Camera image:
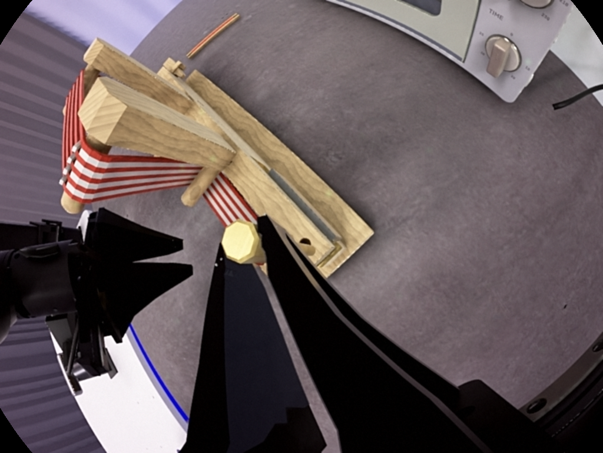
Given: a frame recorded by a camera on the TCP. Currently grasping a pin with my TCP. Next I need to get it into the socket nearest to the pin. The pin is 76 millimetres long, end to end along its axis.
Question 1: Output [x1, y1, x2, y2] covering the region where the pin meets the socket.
[270, 190, 370, 290]
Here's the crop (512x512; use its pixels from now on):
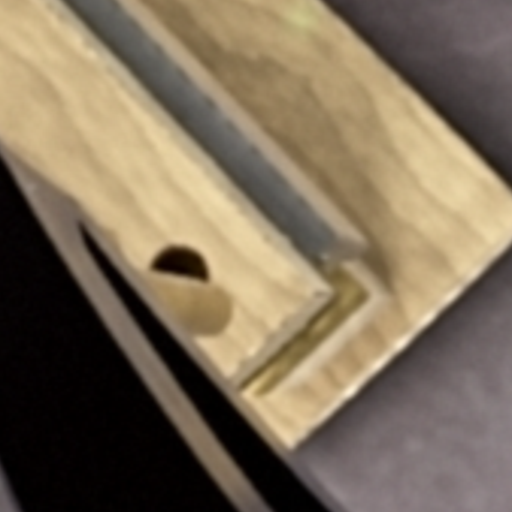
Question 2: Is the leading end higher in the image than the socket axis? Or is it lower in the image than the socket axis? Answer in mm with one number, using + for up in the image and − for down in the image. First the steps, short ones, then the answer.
Leading end at [209, 311], socket at [178, 276]
Gap along the axis ≈ 10.8 mm
Pushed straight in, it lands at [235, 310]
Its miss has a component of 32.4 px down in the image
Scale that way ≈ 8.37 px/mm
Offset = 32.4 / 8.37 = 3.9 mm
=> -3.9
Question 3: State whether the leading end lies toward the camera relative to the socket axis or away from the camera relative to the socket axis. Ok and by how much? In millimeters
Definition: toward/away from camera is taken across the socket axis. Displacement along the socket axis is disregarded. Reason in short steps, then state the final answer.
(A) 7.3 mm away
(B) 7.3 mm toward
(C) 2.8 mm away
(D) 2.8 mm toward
Leading end at [209, 311], socket at [178, 276]
Gap along the axis ≈ 10.8 mm
Pushed straight in, it lands at [235, 310]
Its miss has a component of 58.9 px toward the camera
Scale that way ≈ 8.06 px/mm
Offset = 58.9 / 8.06 = 7.3 mm
=> B
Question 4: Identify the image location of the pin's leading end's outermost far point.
[183, 309]
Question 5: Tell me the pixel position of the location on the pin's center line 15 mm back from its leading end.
[169, 305]
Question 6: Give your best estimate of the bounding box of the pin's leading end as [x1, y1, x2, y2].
[183, 284, 235, 338]
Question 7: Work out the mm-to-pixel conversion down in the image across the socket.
8.3
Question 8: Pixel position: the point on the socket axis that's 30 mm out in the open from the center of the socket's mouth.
[82, 268]
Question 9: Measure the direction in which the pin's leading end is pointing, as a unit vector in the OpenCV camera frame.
[0.30, 0.13, 0.95]
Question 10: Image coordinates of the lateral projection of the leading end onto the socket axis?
[148, 273]
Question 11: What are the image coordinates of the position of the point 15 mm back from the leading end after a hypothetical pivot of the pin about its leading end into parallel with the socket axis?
[165, 311]
